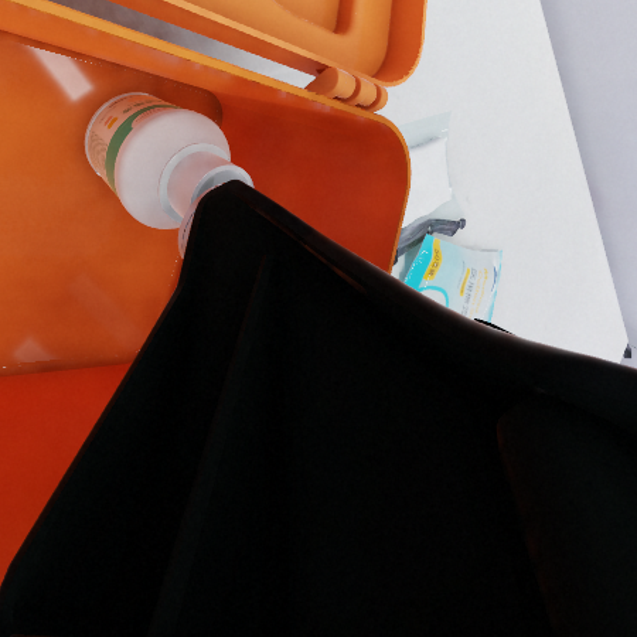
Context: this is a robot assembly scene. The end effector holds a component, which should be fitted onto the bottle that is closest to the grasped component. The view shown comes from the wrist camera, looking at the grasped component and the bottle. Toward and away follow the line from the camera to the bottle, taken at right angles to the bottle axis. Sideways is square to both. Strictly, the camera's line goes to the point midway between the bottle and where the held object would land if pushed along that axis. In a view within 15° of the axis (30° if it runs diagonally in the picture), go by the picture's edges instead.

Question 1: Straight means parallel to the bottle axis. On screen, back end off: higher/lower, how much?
Lower, 4.6°
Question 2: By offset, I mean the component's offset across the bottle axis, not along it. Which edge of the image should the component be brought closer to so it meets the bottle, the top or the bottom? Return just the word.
top
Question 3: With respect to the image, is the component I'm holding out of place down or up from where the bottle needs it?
down
